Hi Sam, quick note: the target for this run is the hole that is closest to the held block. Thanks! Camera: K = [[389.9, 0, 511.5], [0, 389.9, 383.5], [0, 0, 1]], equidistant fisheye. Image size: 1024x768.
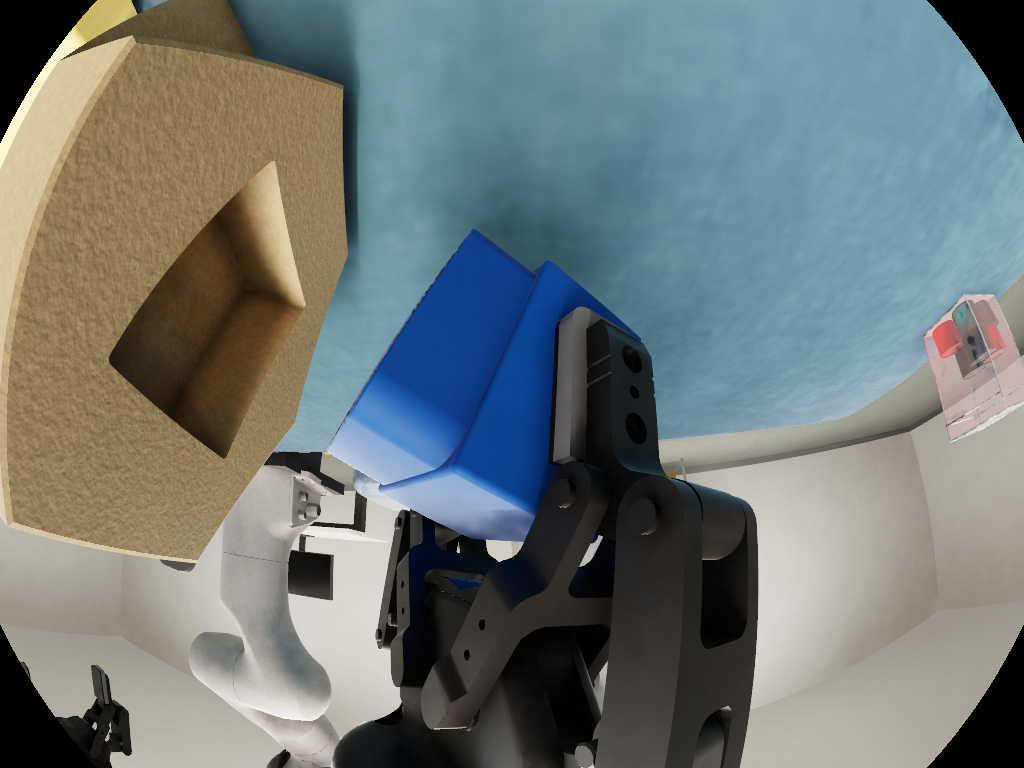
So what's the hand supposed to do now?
Tilt the held block's rear end 14° up in the image and 13° towards the camera, pivoting on its leading end. Shift the held block 8.1 mm down in the image and 7.0 mm towards the camera. Then push it straight in.
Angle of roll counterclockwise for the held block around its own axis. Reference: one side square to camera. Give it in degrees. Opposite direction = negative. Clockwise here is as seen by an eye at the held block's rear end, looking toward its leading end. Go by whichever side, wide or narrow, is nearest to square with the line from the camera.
-28
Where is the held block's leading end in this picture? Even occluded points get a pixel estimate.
(390, 344)
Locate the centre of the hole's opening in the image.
(234, 322)
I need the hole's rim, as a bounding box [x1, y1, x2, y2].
[106, 158, 305, 460]
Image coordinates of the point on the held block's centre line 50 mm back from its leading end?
(532, 437)
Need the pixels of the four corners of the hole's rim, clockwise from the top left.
(274, 158), (305, 306), (225, 460), (106, 360)
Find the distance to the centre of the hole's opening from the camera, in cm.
11.9 cm
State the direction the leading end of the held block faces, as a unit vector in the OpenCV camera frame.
[-0.78, -0.53, -0.32]
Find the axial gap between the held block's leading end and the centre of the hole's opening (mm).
45.5 mm
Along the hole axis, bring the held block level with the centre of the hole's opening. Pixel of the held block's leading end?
(255, 299)
